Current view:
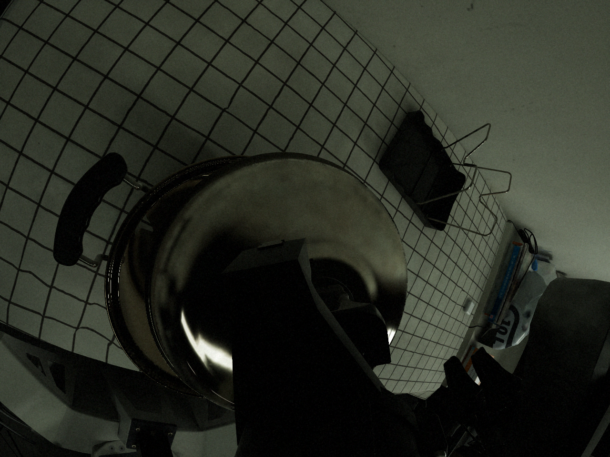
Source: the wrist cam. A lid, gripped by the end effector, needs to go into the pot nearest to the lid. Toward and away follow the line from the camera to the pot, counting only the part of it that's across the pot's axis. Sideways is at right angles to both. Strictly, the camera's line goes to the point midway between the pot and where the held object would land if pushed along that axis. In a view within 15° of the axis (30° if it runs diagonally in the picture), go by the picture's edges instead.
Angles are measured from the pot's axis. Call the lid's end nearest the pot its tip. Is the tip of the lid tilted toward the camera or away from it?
away
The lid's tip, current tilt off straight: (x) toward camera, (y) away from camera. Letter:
y
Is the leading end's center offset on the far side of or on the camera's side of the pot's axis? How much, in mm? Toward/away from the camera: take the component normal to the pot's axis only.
12.3 mm to the far side
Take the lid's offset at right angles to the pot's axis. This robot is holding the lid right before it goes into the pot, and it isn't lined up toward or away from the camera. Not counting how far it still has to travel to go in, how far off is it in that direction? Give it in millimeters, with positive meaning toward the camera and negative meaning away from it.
-12.3 mm
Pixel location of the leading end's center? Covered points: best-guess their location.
(291, 296)
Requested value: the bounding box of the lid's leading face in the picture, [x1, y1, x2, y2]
[144, 152, 399, 410]
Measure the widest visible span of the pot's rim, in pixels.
249
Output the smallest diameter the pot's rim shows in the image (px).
225
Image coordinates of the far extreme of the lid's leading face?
(364, 361)
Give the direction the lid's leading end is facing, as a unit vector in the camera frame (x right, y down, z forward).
[-0.42, -0.09, 0.90]
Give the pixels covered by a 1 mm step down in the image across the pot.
1.2
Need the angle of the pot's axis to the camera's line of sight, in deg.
30
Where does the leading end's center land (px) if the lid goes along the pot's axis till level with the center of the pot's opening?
(271, 281)
